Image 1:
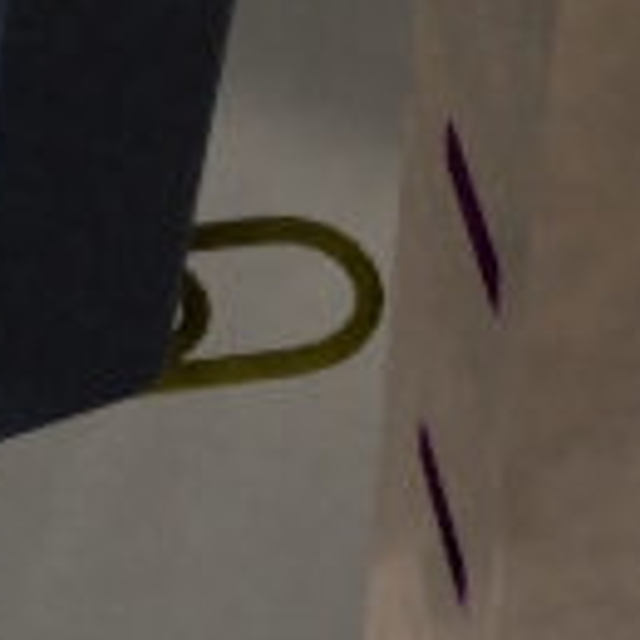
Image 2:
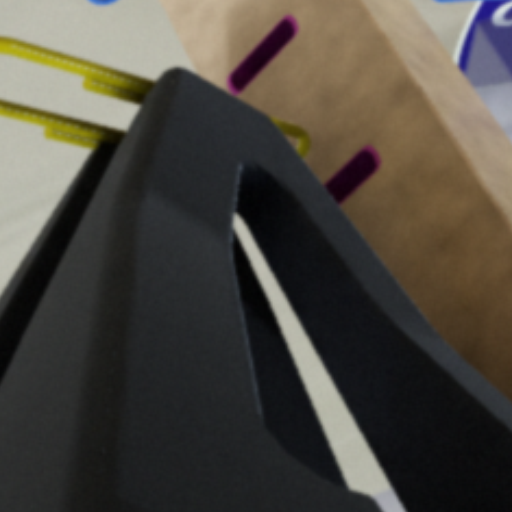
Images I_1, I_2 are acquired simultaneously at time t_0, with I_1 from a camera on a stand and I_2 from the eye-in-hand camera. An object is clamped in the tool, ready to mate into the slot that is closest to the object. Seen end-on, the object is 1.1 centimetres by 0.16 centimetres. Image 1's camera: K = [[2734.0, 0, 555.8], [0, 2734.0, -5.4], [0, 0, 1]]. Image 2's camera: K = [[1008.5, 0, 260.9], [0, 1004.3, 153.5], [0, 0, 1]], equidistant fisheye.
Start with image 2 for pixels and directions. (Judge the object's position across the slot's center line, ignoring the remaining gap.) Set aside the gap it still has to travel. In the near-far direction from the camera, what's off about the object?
It's too far from the camera.

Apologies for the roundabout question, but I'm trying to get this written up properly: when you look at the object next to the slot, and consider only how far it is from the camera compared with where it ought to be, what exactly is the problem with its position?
It's too far from the camera

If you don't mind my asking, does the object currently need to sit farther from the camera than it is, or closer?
closer

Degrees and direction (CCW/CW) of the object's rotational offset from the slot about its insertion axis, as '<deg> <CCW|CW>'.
4 CW

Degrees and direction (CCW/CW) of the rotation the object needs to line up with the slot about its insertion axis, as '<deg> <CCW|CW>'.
4 CCW

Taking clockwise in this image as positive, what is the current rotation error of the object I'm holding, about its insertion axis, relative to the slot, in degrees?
+4°

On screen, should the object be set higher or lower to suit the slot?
lower
